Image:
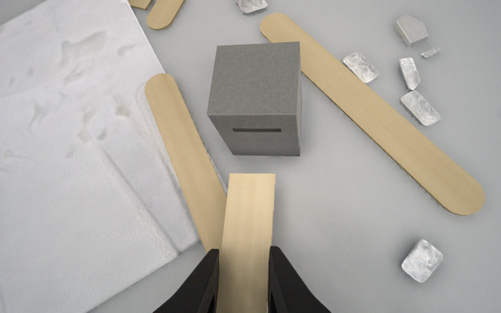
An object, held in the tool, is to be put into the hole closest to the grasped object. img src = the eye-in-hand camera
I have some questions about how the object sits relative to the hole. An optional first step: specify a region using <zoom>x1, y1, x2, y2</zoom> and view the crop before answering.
<zoom>130, 23, 420, 313</zoom>
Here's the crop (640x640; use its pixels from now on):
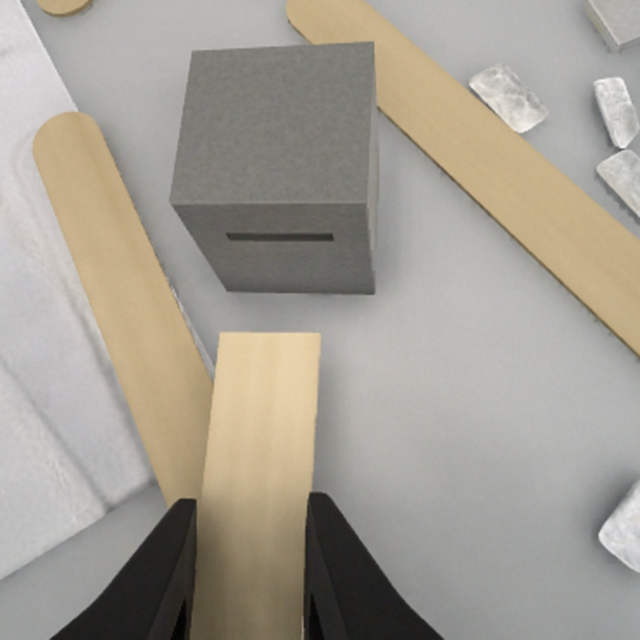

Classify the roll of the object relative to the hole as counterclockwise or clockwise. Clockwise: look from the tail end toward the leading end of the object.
counterclockwise

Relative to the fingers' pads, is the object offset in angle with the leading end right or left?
right

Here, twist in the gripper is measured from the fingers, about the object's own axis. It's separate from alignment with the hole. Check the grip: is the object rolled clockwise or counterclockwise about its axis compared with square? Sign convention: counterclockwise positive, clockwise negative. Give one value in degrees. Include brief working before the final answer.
Across its leading end, its midline runs from (221, 333) to (320, 334)
Square in the fingers, that would run from (218, 329) to (320, 338)
So it's rolled about 15° counterclockwise
Final answer: +15

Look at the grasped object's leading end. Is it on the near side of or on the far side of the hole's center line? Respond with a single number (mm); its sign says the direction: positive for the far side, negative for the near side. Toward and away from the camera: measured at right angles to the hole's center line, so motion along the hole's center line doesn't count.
+1.7

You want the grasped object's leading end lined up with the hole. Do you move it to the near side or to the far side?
near side

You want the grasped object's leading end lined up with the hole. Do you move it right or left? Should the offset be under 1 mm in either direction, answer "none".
none

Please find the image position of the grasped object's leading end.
(269, 333)

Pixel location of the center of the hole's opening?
(279, 237)

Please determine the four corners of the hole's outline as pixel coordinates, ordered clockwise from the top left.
(225, 233), (332, 233), (334, 241), (229, 240)

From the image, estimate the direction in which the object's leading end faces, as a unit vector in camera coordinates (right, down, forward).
[0.08, -0.94, 0.34]

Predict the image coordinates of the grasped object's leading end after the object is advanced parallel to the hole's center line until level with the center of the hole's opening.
(278, 240)

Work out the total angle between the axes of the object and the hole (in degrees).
0°
